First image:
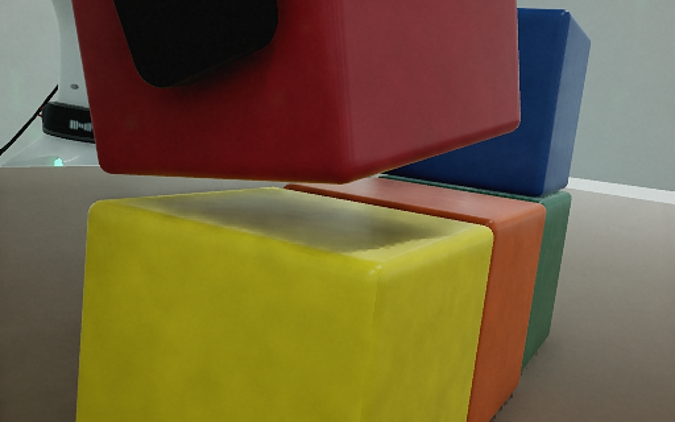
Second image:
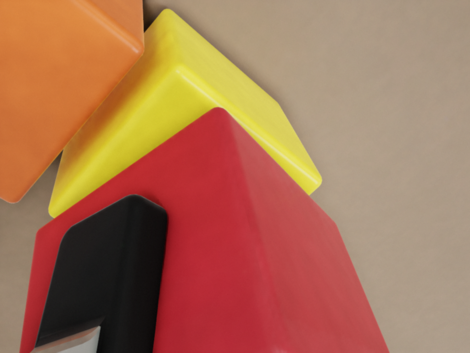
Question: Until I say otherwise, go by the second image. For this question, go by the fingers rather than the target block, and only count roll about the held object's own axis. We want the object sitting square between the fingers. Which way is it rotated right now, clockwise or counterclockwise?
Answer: Right now it's rotated clockwise, by 6°.

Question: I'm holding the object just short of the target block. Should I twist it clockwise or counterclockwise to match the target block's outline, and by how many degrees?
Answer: Counterclockwise, 9 degrees.

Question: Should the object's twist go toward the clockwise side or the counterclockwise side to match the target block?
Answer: counterclockwise

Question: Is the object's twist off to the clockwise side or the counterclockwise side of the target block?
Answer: clockwise

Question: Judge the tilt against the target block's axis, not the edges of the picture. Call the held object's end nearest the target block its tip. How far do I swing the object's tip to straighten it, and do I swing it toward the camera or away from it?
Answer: 12°, away from the camera

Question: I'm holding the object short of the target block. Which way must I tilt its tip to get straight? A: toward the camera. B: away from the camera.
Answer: B
